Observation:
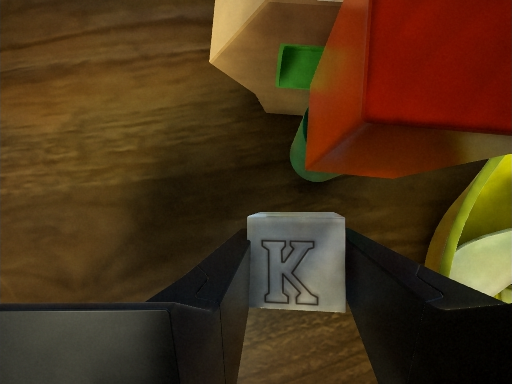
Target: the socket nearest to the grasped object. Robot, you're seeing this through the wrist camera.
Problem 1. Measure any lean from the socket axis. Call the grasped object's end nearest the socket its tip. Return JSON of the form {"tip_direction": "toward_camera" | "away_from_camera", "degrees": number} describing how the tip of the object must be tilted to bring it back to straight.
{"tip_direction": "away_from_camera", "degrees": 3}
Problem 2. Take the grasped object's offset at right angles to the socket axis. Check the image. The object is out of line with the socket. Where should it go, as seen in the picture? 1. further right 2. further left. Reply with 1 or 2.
1
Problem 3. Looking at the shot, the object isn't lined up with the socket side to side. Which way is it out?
Left
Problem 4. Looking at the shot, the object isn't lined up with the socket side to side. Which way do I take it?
Right
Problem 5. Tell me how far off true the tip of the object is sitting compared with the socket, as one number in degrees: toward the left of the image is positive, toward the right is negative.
5°
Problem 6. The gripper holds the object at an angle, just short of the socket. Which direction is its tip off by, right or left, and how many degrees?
Left, 5 degrees
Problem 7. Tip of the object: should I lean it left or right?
Right.
